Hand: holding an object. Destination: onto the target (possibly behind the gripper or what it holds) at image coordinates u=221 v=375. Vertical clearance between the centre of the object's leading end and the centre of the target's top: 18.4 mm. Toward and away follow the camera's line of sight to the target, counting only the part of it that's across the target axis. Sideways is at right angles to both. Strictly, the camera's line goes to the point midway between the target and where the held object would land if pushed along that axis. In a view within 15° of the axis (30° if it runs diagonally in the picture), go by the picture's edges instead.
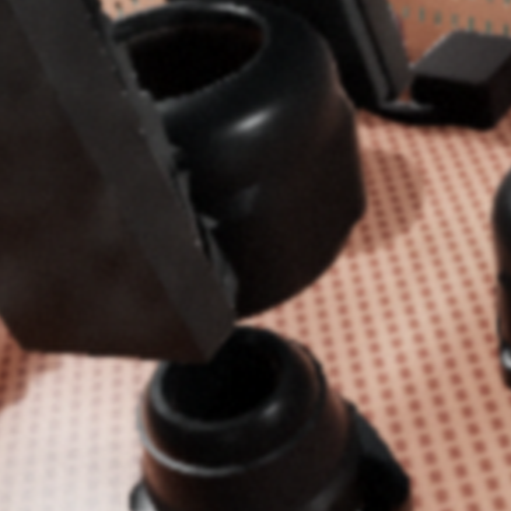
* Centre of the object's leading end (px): (210, 231)
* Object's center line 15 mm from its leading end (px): (185, 133)
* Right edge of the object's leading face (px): (349, 191)
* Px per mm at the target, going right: 7.4
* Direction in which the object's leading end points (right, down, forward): [0.08, 0.84, 0.54]
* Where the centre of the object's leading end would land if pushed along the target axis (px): (242, 335)
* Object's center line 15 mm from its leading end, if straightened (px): (181, 133)

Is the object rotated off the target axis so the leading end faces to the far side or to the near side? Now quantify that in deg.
1° to the far side

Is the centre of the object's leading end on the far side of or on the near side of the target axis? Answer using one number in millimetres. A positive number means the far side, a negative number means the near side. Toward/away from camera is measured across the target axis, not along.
6.5

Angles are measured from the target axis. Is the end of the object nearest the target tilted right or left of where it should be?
left

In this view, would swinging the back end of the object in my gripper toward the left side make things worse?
No
